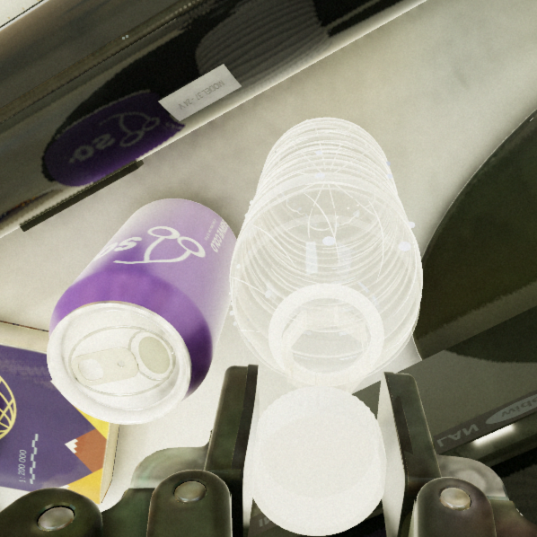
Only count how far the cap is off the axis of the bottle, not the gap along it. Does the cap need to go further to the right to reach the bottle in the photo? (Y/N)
Y
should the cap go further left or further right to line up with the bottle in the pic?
further right
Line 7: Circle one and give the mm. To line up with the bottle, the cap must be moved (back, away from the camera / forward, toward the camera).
Forward, toward the camera, 5 mm
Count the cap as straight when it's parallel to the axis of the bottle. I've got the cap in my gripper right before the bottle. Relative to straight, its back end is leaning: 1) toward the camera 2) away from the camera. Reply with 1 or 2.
1
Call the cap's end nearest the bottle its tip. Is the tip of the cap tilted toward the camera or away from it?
away
